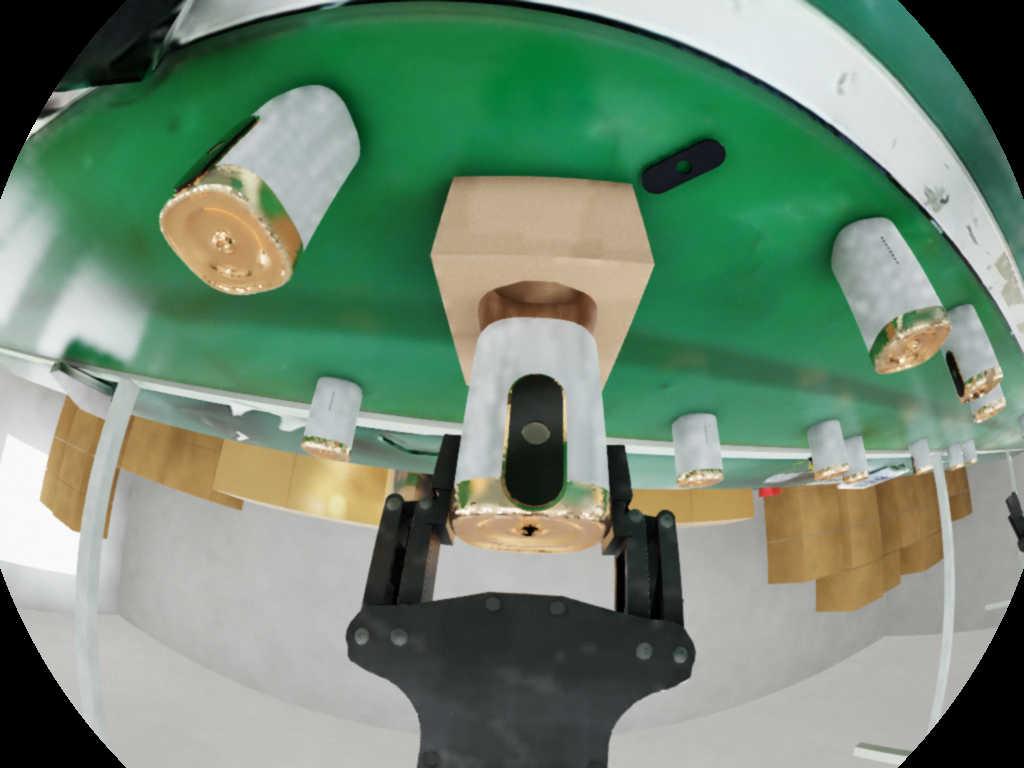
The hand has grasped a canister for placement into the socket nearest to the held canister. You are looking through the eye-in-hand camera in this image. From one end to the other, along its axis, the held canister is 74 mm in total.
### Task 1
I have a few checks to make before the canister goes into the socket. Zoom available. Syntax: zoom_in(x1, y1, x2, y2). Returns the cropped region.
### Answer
zoom_in(380, 170, 820, 610)
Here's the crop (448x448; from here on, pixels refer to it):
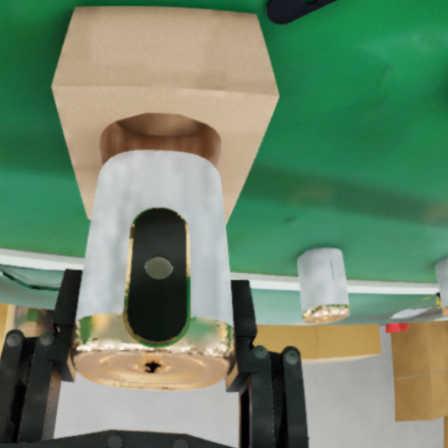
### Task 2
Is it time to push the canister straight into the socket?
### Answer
No. Tilt the canister's back end 11° away from the viewer, pivoting on its leading end. Then guide it straight in.
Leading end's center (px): (158, 192)
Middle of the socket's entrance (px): (160, 156)
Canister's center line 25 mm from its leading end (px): (157, 243)
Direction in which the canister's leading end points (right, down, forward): [0.06, -0.79, 0.61]
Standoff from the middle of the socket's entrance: 18.0 mm
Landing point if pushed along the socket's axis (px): (159, 156)
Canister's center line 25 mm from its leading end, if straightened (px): (157, 249)
